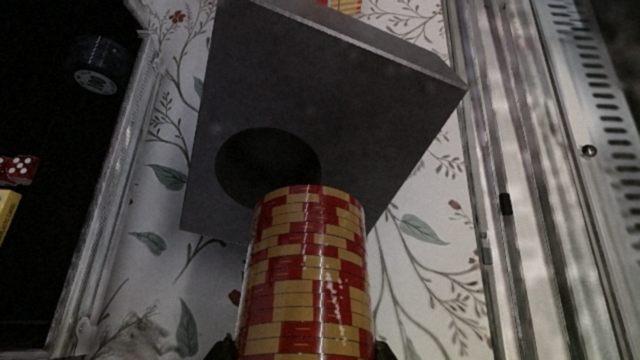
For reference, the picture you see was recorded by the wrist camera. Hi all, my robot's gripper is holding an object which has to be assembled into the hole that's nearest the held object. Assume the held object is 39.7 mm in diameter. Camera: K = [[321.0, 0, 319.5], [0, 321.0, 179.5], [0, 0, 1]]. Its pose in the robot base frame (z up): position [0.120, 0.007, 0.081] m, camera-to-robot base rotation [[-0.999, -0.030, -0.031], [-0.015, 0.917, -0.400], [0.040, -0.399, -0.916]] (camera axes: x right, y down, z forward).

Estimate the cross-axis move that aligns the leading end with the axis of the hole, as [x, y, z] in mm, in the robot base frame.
[17.7, 0.1, -0.1]
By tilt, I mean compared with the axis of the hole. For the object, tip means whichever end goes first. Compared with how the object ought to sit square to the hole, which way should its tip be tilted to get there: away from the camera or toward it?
Away from the camera
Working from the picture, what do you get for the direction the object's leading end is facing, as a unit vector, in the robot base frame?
[-0.01, -0.97, -0.24]
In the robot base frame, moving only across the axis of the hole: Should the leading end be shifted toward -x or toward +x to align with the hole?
+x
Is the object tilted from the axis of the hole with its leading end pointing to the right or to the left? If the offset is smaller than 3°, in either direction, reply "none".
none
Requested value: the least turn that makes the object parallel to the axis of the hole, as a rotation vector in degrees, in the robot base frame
[15, 0, 0]
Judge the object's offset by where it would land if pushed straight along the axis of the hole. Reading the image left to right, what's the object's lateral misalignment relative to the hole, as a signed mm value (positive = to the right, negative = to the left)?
+17.6 mm
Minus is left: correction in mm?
-17.6 mm
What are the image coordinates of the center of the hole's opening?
(268, 174)
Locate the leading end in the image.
(309, 216)
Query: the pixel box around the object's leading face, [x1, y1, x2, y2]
[254, 184, 364, 241]
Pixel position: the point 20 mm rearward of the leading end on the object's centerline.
(307, 269)
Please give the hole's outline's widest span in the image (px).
108
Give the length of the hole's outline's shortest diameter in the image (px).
84
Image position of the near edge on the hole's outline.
(271, 127)
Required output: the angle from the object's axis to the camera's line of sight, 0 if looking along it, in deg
59
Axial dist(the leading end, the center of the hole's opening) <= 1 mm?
no
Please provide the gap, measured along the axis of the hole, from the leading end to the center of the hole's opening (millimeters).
25.0
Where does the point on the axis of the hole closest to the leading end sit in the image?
(260, 215)
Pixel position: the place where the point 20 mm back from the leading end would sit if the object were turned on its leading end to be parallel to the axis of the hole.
(308, 261)
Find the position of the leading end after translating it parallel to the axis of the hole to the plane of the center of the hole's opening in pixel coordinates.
(310, 175)
